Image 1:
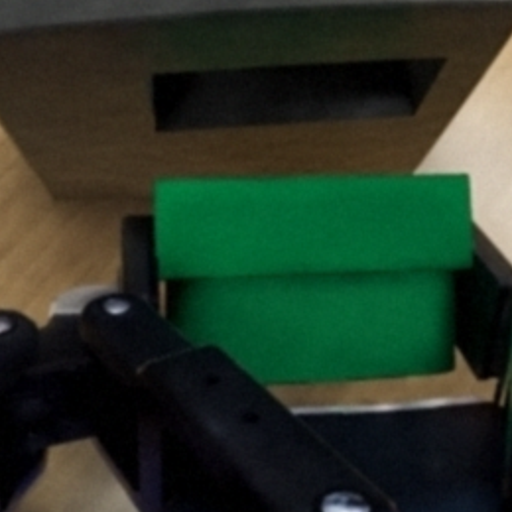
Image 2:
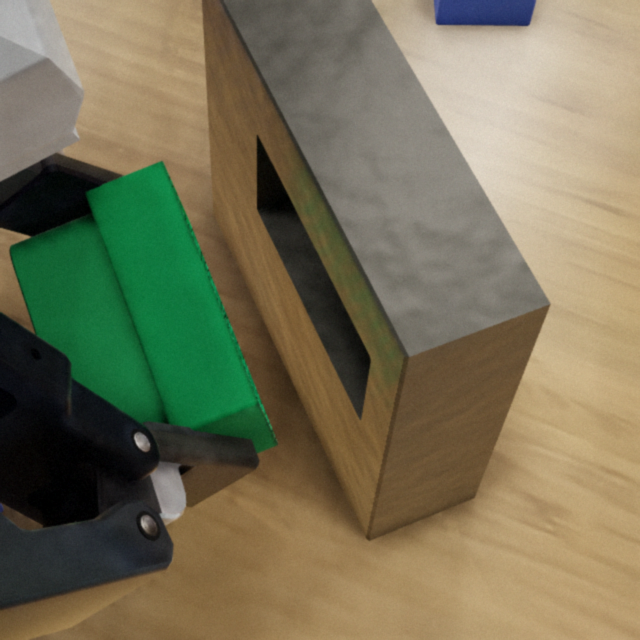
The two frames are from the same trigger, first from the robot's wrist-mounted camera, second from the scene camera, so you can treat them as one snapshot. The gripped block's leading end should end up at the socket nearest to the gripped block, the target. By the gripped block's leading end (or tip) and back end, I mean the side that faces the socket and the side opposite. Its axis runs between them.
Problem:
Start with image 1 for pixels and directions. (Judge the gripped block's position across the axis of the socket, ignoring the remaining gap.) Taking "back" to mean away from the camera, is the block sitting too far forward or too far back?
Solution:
too far forward

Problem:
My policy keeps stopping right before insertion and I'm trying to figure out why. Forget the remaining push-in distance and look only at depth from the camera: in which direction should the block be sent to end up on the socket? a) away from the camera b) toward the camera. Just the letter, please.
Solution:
a

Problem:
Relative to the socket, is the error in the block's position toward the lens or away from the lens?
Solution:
Toward the lens

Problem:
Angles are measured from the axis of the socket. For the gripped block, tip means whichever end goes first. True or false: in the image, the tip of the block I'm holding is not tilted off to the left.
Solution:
True

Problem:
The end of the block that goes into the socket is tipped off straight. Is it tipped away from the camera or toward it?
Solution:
toward

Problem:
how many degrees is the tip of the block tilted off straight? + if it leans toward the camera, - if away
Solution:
+9.8°
